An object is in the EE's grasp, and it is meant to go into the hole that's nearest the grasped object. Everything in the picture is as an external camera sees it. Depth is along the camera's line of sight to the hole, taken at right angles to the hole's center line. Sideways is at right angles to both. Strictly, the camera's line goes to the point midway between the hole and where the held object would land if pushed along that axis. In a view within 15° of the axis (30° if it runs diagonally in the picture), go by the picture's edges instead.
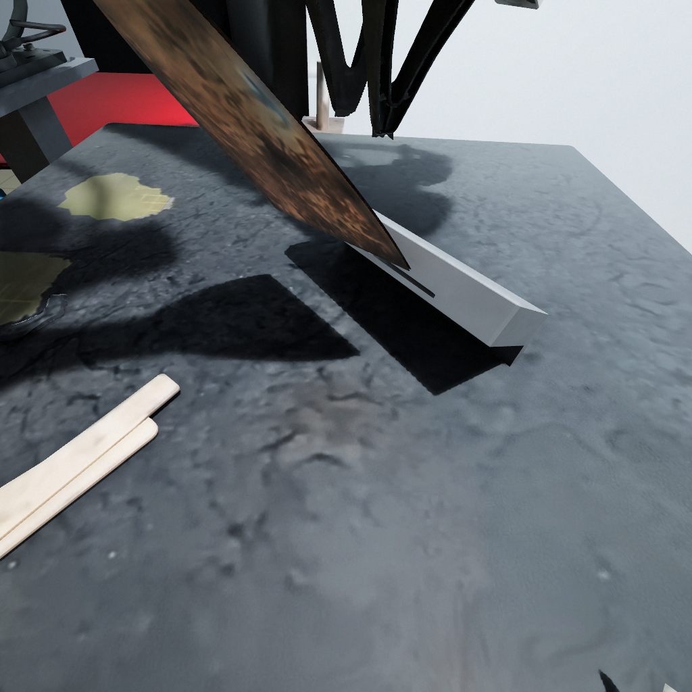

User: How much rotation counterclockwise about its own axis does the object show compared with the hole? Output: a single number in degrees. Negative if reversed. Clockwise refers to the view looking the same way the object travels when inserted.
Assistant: 8
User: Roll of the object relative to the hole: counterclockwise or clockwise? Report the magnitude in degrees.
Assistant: 8° counterclockwise
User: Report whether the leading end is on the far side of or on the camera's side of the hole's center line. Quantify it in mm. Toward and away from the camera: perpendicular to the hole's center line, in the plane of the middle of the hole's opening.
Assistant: 3.4 mm to the far side
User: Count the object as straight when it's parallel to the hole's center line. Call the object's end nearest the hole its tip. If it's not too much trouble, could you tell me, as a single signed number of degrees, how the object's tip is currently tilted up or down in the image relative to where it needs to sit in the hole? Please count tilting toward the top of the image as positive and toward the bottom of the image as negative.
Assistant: -22°
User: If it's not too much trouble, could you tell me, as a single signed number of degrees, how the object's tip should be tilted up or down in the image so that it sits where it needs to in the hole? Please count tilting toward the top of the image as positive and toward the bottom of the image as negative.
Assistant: +22°
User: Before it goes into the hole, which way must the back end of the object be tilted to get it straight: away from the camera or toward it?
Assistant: The back end must be tilted 2° away from the camera.
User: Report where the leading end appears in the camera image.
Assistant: (333, 235)
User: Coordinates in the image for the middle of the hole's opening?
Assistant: (365, 247)
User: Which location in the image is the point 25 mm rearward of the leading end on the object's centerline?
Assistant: (295, 190)
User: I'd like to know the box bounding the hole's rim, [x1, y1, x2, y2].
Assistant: [313, 210, 433, 298]
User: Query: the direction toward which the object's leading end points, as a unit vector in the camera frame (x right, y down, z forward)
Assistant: [0.47, 0.31, 0.83]
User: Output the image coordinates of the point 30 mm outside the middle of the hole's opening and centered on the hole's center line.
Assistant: (311, 229)
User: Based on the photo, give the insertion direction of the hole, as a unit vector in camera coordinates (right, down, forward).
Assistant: [0.66, -0.01, 0.75]
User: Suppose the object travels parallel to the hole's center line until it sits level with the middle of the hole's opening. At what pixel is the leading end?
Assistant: (359, 244)
